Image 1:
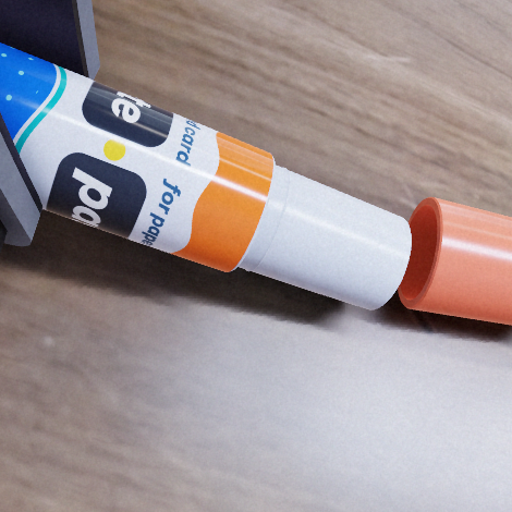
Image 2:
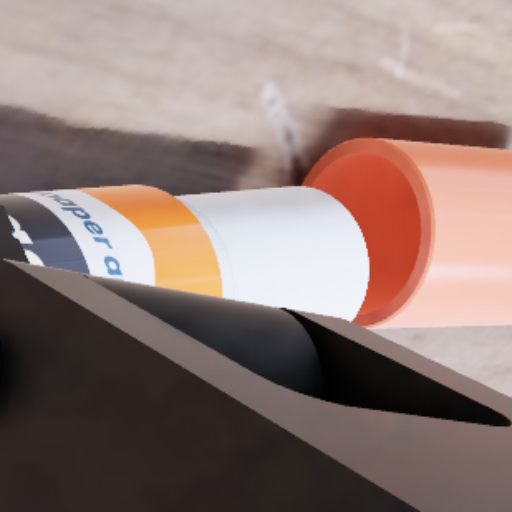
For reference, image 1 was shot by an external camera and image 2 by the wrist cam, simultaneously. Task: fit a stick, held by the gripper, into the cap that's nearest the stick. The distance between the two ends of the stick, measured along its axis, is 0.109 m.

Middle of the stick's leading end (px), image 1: [384, 263]
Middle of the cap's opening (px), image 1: [417, 252]
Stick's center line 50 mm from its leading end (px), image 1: [159, 179]
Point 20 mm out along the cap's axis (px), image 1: [329, 234]
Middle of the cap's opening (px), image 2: [356, 233]
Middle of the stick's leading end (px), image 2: [299, 265]
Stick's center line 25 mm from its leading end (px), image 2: [176, 283]
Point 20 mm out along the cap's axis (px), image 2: [241, 230]
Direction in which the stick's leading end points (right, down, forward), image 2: [0.73, -0.12, 0.67]
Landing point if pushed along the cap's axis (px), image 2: [343, 266]
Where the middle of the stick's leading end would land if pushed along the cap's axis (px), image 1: [418, 269]
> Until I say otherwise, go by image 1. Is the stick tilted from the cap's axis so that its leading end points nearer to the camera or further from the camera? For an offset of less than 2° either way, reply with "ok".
Further
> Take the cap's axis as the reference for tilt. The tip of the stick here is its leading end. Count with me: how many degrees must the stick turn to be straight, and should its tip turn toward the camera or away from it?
9 degrees, toward the camera.
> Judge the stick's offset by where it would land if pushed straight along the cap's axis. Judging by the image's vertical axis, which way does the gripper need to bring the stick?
Up
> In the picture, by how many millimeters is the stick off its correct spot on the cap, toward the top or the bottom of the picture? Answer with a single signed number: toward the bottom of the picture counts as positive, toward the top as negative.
+4 mm
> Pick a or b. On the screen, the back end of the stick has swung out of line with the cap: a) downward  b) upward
b
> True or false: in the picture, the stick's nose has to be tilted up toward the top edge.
True
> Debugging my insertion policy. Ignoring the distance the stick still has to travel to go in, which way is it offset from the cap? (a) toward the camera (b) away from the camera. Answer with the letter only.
a
